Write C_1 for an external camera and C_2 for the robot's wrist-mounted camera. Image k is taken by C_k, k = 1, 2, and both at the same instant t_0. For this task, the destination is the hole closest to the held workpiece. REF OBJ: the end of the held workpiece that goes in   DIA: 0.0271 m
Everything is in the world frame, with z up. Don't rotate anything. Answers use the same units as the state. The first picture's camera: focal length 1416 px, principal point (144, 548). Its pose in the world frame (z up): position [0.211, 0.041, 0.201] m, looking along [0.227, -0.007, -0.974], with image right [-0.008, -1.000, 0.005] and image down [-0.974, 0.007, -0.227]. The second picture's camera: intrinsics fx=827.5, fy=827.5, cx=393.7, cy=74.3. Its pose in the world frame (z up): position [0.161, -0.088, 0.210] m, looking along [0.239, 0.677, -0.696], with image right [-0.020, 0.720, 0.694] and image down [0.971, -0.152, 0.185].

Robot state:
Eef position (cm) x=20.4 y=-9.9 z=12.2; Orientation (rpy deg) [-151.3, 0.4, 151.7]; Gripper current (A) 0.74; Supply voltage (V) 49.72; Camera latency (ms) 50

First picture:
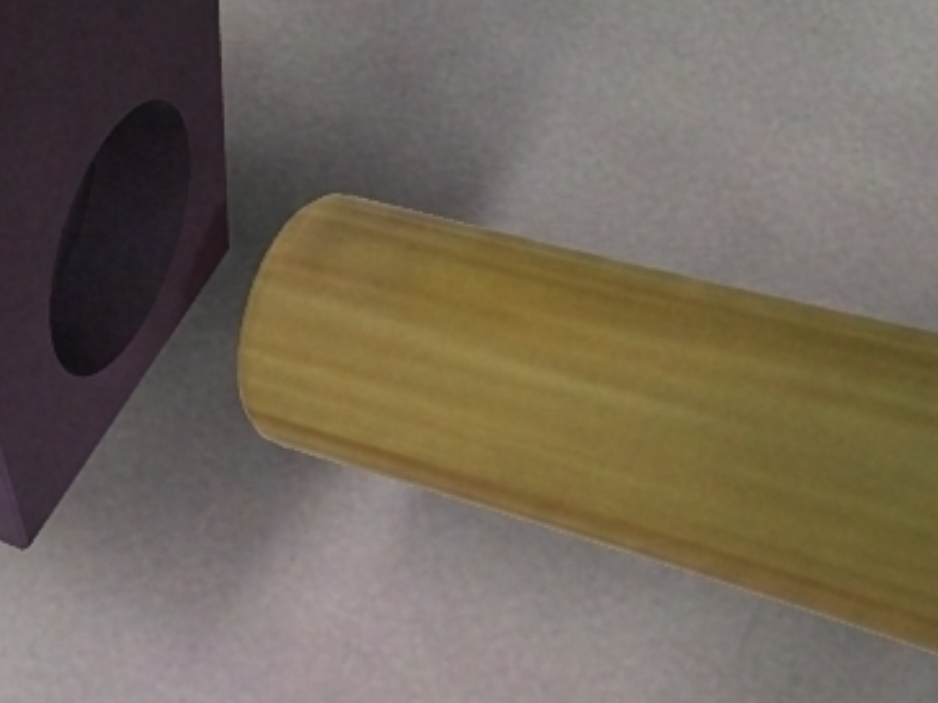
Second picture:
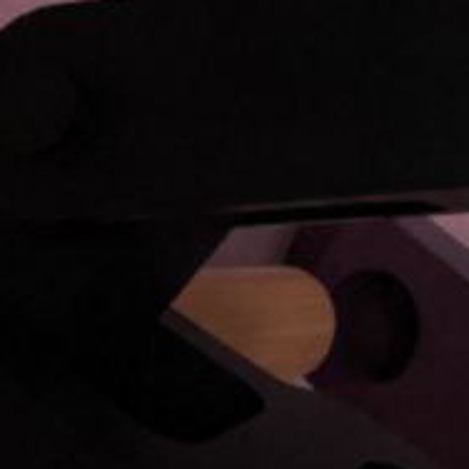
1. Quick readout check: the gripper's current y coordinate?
-9.9
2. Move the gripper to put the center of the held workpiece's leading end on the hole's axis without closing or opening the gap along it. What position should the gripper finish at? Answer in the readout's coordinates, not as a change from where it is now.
x=20.1 y=-9.4 z=13.6
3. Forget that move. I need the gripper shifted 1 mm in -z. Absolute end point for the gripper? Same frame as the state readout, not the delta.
x=20.4 y=-9.9 z=12.1
